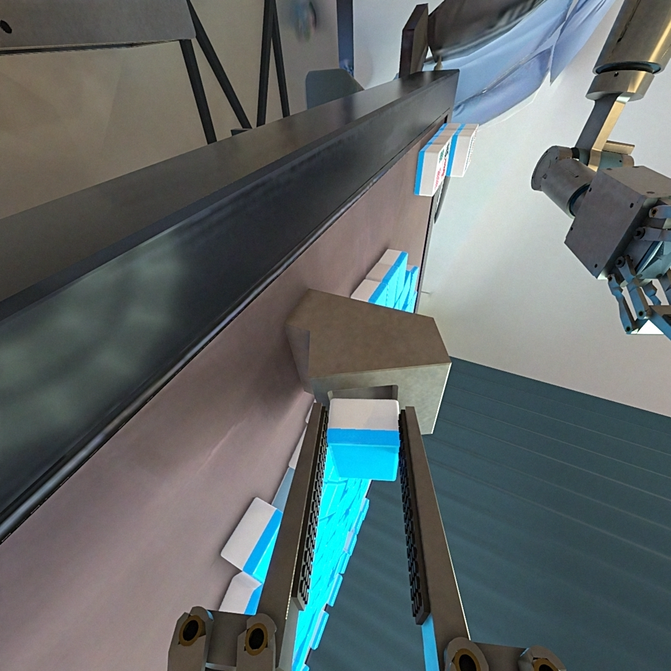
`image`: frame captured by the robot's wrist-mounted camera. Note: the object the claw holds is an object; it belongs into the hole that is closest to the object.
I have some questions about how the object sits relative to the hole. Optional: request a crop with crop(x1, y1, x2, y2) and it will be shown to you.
crop(270, 350, 420, 500)
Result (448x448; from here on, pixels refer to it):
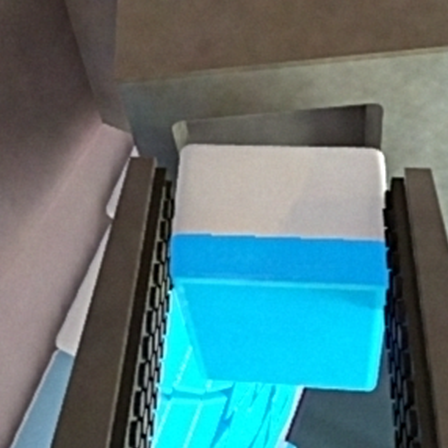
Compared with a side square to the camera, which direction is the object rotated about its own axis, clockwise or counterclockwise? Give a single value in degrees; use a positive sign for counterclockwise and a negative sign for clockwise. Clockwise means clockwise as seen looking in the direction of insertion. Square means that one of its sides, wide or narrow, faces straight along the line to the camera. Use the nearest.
2
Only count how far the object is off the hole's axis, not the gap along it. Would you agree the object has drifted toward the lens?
No
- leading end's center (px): (284, 213)
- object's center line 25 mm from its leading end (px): (282, 340)
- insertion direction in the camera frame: [-0.03, -0.71, 0.70]
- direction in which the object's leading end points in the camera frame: [0.09, -0.72, 0.69]
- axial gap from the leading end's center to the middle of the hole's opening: 2.8 mm
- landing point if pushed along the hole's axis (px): (283, 200)
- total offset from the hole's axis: 5.7 mm
